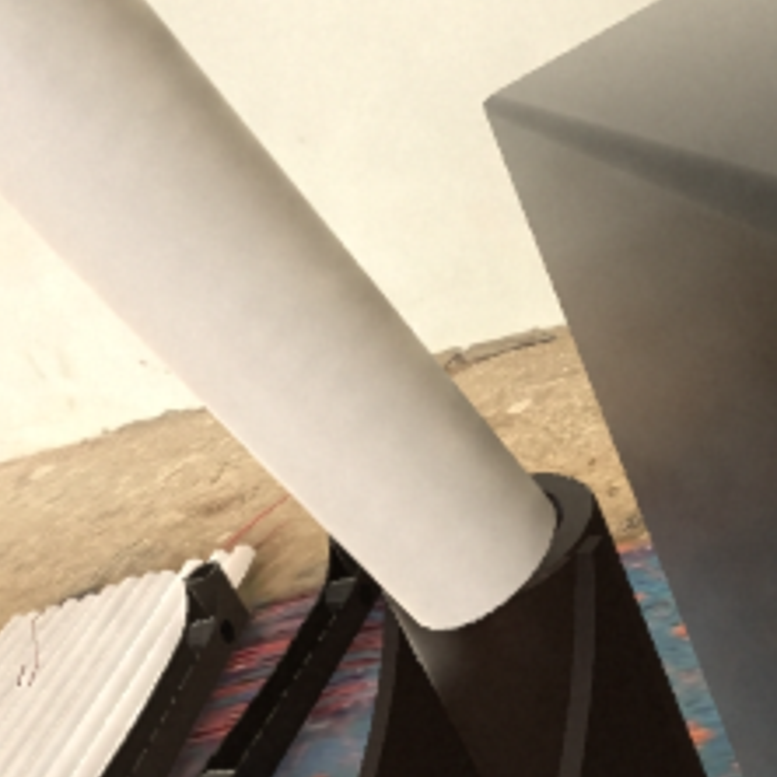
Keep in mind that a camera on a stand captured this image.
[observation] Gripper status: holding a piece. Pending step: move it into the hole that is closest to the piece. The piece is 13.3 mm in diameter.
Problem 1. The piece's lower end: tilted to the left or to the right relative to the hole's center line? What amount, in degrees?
13° right
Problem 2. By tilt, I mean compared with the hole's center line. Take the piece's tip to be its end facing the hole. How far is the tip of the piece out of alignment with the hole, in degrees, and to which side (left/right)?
13 degrees, right
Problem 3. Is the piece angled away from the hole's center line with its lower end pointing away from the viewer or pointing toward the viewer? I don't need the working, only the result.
Away
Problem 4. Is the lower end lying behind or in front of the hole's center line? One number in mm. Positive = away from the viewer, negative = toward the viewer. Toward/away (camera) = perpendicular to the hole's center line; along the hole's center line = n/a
-7.4
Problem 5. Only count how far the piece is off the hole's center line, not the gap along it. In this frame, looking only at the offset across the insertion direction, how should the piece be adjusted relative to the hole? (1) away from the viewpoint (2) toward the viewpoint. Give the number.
1
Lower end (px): (481, 556)
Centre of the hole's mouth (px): (488, 536)
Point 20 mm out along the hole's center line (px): (389, 328)
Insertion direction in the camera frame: [0.33, 0.85, 0.41]
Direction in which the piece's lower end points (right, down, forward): [0.52, 0.72, 0.46]
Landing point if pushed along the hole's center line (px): (495, 586)
